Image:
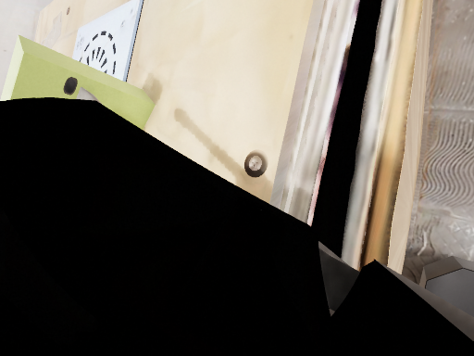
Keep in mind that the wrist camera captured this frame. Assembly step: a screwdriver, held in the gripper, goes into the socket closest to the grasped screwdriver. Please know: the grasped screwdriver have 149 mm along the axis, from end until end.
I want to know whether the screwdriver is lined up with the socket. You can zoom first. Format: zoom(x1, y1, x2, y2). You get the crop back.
zoom(30, 30, 130, 130)
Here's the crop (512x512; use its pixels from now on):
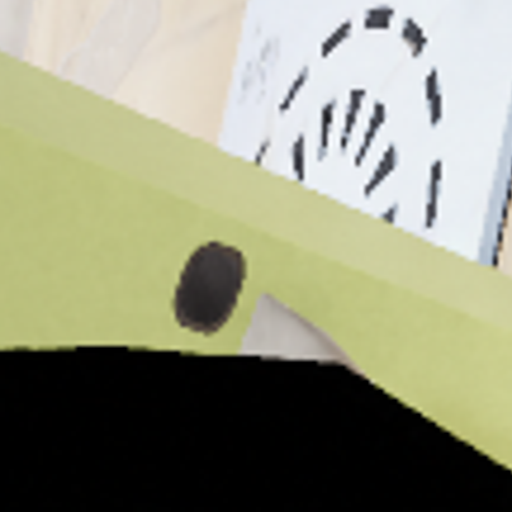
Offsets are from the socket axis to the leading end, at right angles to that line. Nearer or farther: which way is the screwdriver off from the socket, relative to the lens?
Nearer
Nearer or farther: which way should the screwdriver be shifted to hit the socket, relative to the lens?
Farther
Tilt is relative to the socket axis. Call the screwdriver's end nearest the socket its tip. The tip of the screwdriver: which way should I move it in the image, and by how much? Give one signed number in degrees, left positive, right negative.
-14°
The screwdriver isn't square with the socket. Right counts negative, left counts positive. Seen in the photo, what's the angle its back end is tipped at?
-14°
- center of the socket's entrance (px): [209, 288]
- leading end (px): [254, 324]
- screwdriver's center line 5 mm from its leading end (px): [279, 345]
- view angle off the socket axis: 24°
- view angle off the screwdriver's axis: 33°
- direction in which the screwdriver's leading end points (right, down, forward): [-0.75, -0.56, 0.35]
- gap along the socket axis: 24 mm
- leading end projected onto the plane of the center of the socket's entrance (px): [206, 230]
